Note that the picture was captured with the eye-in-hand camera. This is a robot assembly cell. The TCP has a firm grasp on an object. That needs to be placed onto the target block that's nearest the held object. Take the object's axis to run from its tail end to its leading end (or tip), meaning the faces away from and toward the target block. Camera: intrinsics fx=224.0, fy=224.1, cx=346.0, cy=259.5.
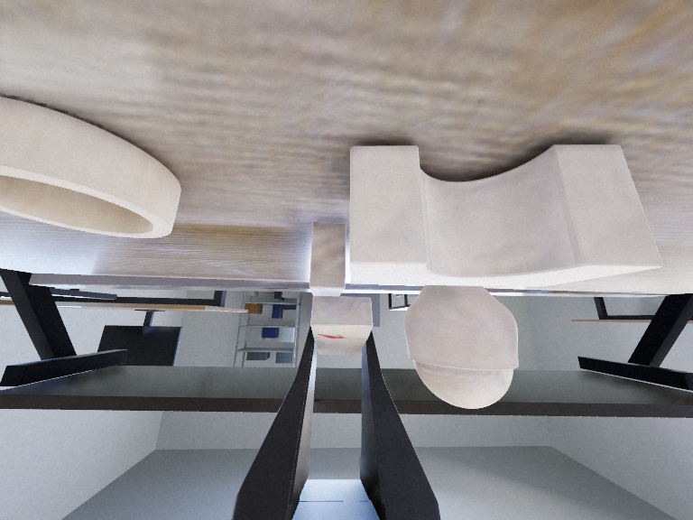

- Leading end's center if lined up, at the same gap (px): (325, 317)
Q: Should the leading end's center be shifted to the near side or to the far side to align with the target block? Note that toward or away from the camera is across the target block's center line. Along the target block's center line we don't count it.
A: Near side
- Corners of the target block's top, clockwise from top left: (308, 287), (346, 288), (337, 300), (313, 299)
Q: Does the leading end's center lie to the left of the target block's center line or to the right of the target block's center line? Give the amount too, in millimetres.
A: 8.5 mm right
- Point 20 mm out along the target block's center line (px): (324, 334)
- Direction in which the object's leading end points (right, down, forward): [0.02, -0.82, 0.57]
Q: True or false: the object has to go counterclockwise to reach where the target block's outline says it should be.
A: False.
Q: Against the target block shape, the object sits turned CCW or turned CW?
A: CCW
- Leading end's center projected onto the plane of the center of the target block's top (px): (340, 298)
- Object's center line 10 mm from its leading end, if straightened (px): (339, 335)
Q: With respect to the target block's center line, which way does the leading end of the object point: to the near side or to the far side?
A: Far side
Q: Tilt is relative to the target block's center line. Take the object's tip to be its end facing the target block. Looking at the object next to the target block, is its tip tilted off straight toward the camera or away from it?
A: Its tip is tilted off away from the camera.
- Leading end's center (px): (340, 317)
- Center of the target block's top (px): (326, 295)
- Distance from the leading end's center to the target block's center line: 18.7 mm
